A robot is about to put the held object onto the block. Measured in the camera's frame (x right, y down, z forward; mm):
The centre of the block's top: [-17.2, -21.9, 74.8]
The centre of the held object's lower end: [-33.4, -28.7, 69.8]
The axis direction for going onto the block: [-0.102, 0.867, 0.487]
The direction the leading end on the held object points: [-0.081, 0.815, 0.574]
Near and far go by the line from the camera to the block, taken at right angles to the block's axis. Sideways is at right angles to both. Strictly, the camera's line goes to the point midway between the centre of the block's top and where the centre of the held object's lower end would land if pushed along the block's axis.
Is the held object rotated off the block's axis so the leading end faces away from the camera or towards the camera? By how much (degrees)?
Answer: 5.2° away
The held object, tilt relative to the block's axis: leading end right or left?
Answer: Right
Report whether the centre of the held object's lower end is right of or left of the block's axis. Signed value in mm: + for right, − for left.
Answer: -16
